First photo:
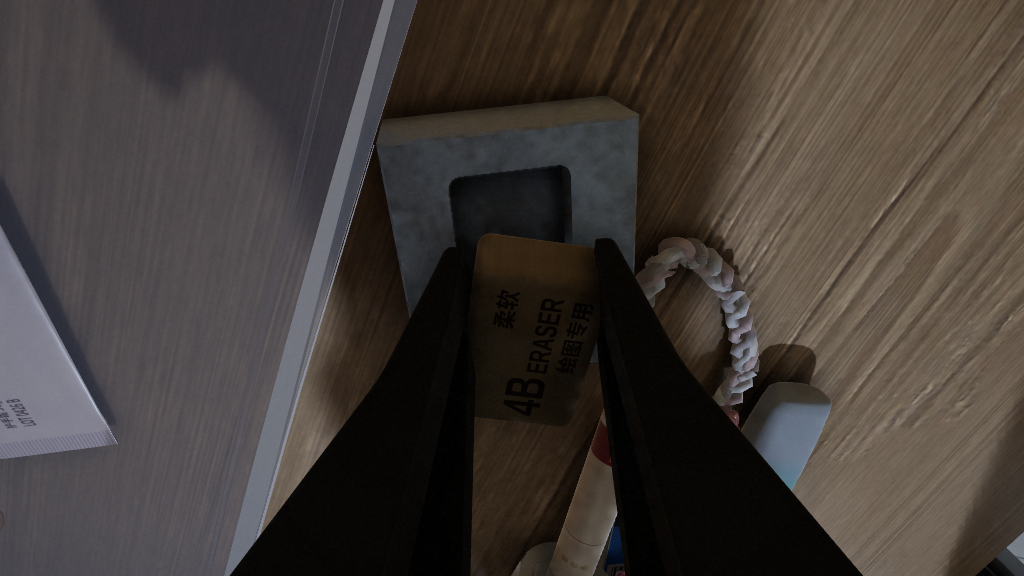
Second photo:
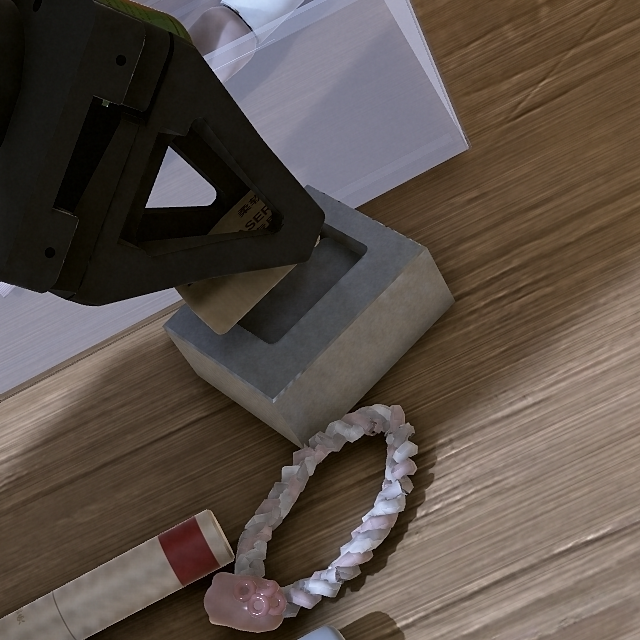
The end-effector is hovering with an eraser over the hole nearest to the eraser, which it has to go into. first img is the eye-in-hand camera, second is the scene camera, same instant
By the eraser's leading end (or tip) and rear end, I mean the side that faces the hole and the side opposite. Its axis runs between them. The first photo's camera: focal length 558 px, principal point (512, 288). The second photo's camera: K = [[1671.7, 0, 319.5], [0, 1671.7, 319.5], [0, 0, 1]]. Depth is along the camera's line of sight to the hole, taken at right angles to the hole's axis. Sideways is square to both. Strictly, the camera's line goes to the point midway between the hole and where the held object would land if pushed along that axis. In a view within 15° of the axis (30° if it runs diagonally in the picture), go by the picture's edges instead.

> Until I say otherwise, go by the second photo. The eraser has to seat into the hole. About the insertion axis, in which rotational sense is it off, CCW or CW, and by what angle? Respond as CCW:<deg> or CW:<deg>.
CW:12
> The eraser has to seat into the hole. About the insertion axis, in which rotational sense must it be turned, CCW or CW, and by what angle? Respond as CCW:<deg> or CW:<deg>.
CCW:12
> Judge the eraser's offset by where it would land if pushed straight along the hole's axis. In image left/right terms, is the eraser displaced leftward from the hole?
Yes
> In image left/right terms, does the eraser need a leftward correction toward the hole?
No
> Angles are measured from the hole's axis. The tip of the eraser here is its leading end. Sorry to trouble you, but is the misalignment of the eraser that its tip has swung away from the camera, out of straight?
No
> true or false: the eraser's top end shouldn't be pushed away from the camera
true
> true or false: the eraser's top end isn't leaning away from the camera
false
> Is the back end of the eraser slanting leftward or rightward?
It slants leftward.
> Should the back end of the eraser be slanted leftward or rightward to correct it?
It should be slanted rightward.
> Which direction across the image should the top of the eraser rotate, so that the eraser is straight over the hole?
Right
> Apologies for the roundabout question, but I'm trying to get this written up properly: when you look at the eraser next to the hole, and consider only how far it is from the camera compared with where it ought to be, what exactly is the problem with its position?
It's too close to the camera
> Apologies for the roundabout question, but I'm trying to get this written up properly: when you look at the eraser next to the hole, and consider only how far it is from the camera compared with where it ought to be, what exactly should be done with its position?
Move it farther from the camera
